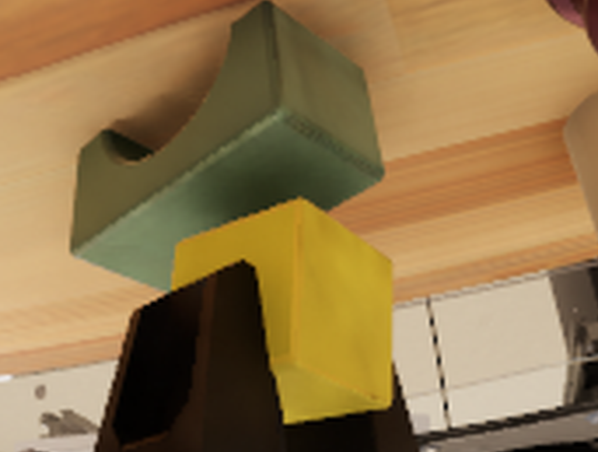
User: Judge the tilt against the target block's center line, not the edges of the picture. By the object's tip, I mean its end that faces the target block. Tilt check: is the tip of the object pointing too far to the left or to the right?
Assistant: right
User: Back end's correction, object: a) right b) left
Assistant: a
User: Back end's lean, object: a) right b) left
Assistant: b
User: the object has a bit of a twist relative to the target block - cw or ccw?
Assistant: cw
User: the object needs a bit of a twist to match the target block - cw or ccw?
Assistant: ccw
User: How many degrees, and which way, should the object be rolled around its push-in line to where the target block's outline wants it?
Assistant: 5° counterclockwise.
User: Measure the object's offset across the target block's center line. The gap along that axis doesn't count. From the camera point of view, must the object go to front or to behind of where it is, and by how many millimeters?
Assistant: To behind, 2.8 mm
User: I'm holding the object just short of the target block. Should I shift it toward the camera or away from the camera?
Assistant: I should shift it away from the camera.
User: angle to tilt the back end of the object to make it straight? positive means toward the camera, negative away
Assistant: +4°
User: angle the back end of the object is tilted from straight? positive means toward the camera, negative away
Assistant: -4°
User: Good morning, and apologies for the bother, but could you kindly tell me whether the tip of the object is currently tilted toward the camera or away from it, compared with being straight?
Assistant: Toward
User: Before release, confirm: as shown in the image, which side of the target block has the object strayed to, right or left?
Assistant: Right
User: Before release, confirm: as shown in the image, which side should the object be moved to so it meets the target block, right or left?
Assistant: Left
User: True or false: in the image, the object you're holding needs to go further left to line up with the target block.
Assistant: True
